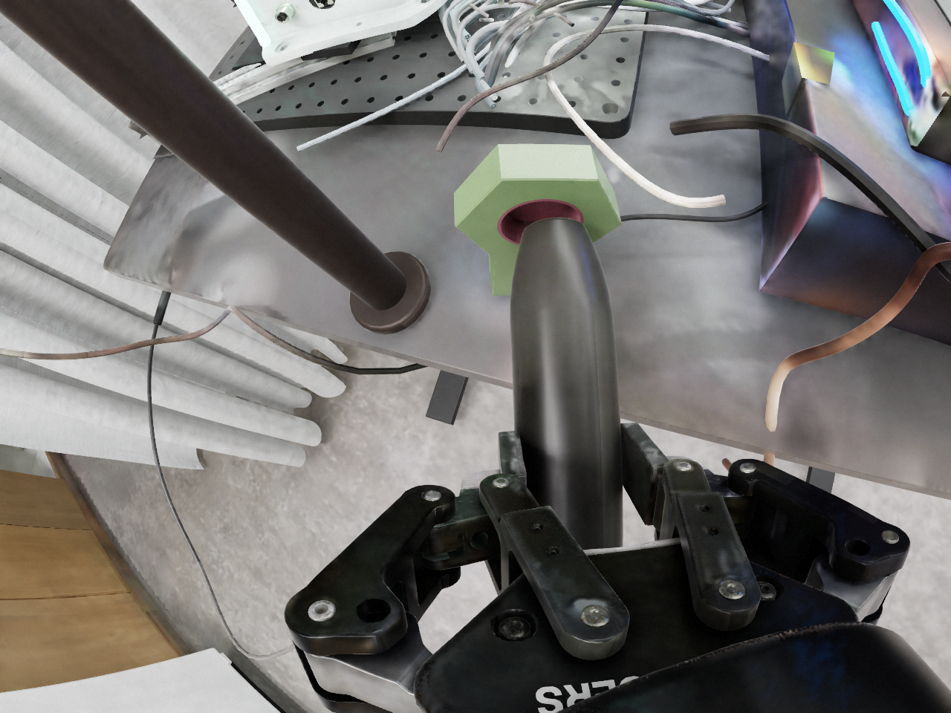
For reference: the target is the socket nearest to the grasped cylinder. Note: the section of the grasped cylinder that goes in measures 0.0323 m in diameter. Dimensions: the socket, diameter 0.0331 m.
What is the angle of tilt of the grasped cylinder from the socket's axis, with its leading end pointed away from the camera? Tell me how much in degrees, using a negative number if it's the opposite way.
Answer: -9
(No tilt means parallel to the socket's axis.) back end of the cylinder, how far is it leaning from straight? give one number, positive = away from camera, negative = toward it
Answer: +9°
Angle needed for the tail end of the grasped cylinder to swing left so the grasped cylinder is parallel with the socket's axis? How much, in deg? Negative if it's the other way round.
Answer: -2
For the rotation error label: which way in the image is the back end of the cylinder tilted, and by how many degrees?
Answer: Left, 2°
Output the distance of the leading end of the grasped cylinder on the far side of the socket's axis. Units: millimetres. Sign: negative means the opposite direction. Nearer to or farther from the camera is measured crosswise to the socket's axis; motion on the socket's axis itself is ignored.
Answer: -2.3
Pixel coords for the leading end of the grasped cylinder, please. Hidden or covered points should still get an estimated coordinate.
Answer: (554, 228)
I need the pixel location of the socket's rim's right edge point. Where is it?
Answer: (581, 220)
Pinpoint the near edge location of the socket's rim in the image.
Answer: (536, 201)
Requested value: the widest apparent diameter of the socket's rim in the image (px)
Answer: 80
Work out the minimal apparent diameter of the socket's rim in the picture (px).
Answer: 43
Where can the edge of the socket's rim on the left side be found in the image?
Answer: (499, 229)
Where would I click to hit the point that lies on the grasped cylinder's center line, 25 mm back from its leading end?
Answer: (559, 289)
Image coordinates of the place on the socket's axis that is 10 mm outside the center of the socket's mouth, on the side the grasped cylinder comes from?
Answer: (543, 246)
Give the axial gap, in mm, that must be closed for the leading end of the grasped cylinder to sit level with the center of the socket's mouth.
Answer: 4.0 mm
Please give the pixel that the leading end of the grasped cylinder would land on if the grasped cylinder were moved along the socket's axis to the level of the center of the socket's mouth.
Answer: (552, 220)
